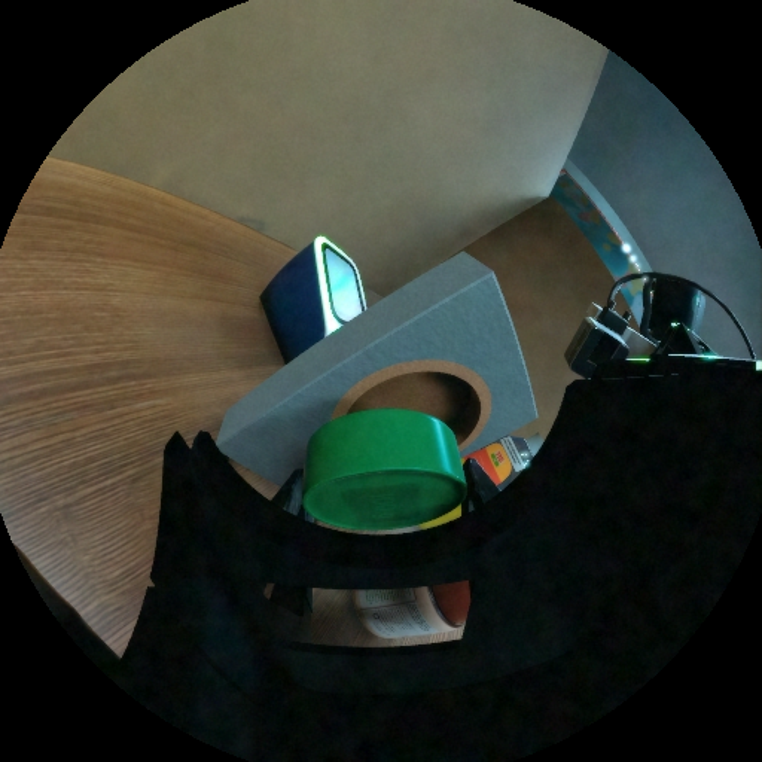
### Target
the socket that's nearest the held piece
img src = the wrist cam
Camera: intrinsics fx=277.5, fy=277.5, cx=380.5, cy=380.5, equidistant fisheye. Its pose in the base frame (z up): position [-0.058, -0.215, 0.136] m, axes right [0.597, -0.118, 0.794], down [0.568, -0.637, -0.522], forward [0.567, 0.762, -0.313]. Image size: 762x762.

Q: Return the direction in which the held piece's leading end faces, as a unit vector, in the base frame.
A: [-0.01, 1.00, 0.08]
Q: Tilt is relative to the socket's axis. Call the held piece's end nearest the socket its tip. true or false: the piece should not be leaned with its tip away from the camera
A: false
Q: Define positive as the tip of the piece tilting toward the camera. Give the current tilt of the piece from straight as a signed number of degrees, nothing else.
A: 3
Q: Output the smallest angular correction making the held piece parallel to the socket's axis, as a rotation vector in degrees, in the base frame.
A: [-4, 0, -1]
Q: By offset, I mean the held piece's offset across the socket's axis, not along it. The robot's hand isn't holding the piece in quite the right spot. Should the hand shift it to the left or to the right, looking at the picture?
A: It should shift it to the right.
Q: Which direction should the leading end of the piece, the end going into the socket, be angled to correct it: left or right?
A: left
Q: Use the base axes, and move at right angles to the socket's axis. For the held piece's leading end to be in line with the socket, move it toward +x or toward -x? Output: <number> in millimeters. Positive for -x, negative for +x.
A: -9.6
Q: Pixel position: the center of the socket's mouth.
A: [414, 427]
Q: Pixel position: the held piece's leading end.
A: [381, 457]
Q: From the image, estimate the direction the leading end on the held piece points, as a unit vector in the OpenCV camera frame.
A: [-0.06, -0.68, 0.73]
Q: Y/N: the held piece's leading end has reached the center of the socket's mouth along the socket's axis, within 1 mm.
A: No
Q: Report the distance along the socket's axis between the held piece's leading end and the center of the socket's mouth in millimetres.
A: 14.6 mm
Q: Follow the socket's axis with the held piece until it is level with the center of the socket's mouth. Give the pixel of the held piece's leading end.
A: [377, 432]
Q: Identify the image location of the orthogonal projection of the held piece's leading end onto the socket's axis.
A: [420, 451]
